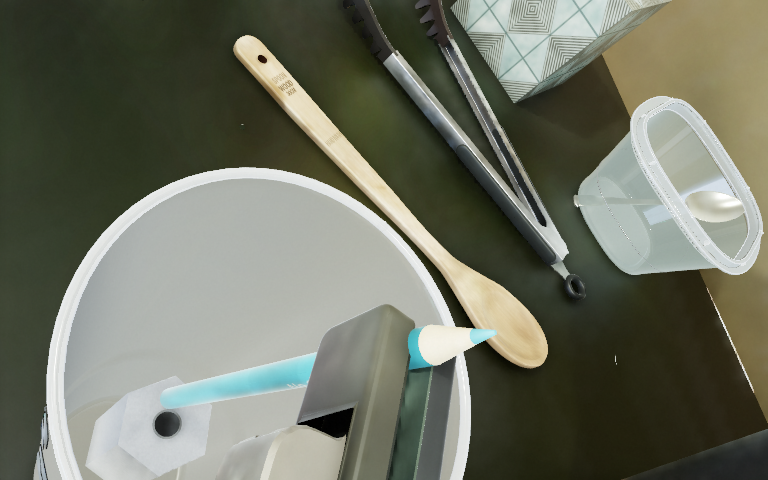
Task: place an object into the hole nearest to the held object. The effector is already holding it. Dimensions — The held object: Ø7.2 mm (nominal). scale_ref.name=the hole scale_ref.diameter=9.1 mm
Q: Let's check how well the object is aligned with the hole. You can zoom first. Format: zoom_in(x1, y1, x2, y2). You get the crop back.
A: zoom_in(110, 340, 210, 440)
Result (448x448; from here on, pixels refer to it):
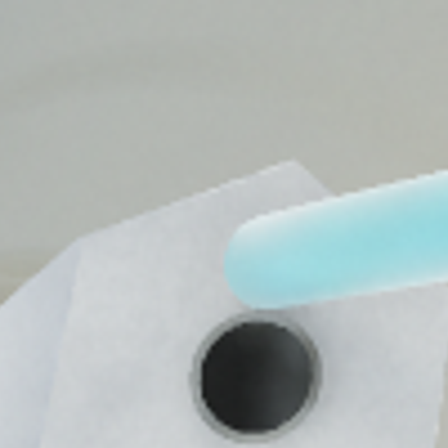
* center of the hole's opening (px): [256, 376]
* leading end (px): [265, 262]
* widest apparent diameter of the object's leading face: 98 px
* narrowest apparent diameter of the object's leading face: 90 px
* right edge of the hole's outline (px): [311, 383]
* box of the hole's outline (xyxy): [200, 320, 311, 434]
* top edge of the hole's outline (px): [266, 321]
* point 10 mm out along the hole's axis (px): [294, 354]
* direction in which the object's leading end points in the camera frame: [-0.61, 0.27, 0.75]
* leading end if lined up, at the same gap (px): [321, 337]
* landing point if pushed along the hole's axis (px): [203, 306]

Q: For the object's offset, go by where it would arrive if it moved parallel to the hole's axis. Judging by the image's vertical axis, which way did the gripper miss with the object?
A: Up

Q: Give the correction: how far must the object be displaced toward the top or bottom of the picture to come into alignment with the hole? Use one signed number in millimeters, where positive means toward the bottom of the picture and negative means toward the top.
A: +5.1 mm

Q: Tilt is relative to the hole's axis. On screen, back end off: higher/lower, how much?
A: Lower, 7°

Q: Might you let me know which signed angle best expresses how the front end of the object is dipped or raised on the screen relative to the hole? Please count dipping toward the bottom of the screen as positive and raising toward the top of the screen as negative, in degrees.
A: -7°

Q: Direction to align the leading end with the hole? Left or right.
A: right

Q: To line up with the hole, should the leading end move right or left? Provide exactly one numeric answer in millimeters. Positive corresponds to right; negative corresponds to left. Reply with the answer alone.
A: 5.2
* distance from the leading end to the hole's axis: 7.3 mm
